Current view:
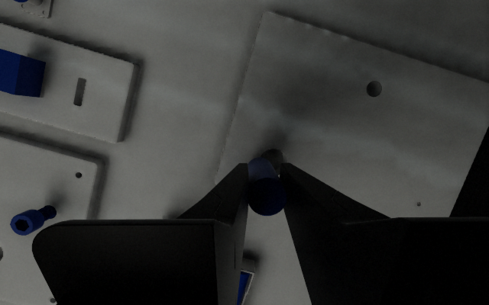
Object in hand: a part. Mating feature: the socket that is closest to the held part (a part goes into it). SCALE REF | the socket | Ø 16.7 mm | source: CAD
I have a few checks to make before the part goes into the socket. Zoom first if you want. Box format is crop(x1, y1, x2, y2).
crop(200, 140, 300, 240)
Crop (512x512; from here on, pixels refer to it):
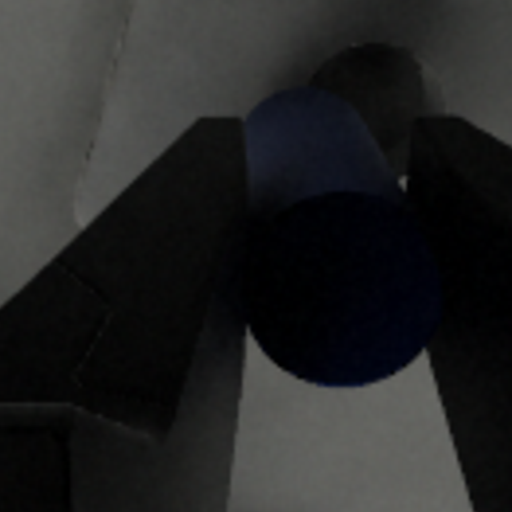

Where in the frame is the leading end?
[303, 153]

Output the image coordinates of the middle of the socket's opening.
[374, 113]

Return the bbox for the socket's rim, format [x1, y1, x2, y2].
[303, 44, 445, 182]

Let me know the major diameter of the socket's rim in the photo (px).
142 px

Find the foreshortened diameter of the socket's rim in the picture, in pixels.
138 px

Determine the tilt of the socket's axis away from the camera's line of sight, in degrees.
13 degrees

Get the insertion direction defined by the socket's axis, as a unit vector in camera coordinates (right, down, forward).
[-0.02, -0.14, 0.99]

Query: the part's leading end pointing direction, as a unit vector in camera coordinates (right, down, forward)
[0.00, -0.15, 0.99]

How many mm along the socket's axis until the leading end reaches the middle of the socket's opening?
Can't tell exactly from nearly end-on: roughly 0 to 12 mm. A look from the side would help.

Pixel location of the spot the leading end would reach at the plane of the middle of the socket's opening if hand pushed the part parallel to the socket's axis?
[302, 151]

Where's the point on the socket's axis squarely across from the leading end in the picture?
[375, 115]

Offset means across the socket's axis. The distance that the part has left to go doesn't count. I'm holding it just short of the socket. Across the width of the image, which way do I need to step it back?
To the right.

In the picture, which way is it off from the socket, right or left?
left

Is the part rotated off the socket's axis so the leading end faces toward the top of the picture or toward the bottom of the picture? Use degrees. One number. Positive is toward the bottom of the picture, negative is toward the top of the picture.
0

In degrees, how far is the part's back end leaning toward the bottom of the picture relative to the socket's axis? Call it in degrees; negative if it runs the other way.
0

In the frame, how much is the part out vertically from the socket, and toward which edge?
4.5 mm, toward the bottom edge
